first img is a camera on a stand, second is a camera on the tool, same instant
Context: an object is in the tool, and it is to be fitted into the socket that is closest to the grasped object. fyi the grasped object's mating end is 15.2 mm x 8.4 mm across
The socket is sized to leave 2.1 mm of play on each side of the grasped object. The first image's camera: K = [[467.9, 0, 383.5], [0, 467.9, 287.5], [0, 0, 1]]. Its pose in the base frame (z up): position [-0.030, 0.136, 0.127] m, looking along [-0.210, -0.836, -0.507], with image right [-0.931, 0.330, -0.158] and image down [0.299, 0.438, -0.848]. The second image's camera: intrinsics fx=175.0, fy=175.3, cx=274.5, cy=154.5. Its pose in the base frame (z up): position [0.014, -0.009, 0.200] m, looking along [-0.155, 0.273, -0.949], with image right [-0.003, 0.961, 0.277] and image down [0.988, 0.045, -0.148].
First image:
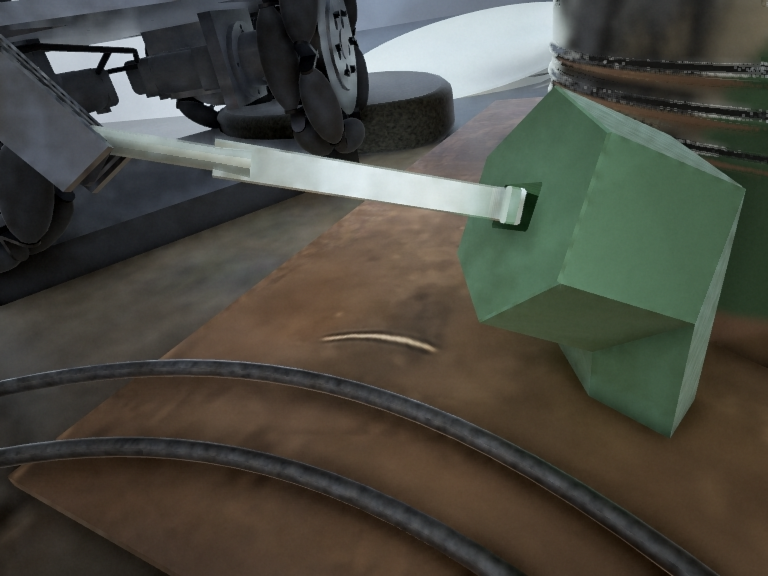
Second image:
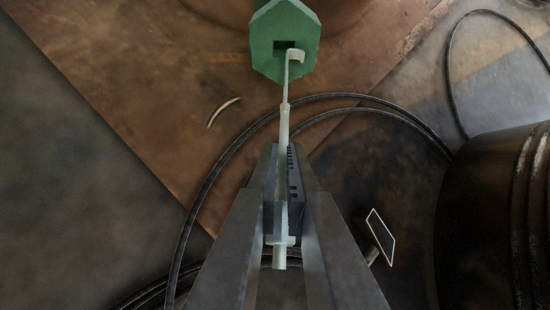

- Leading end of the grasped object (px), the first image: x=515, y=206
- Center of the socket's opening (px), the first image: x=515, y=206
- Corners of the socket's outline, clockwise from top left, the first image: x=504, y=184, x=543, y=181, x=526, y=231, x=491, y=227
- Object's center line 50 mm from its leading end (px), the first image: x=311, y=173
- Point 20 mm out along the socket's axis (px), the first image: x=448, y=183
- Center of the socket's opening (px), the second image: x=283, y=49
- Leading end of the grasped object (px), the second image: x=294, y=53
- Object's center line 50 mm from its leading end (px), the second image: x=295, y=93
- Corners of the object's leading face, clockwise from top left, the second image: x=288, y=47, x=303, y=48, x=301, y=58, x=286, y=57
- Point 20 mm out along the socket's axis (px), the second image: x=283, y=58
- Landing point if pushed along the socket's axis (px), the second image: x=294, y=51
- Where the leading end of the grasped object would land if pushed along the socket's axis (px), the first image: x=531, y=212
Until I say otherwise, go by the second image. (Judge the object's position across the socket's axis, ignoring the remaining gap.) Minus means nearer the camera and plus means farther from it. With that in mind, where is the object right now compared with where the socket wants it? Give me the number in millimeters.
+2 mm
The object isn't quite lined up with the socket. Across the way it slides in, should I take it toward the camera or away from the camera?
toward
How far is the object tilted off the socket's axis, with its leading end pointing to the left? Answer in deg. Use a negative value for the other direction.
-1.8
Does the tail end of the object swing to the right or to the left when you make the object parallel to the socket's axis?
Right
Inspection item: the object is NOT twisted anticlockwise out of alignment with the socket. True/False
True
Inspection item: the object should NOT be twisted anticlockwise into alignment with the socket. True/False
False
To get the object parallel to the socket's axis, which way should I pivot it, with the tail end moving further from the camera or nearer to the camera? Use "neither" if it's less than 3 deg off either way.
Nearer
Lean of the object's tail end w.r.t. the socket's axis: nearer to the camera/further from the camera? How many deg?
Further, 8.6 deg
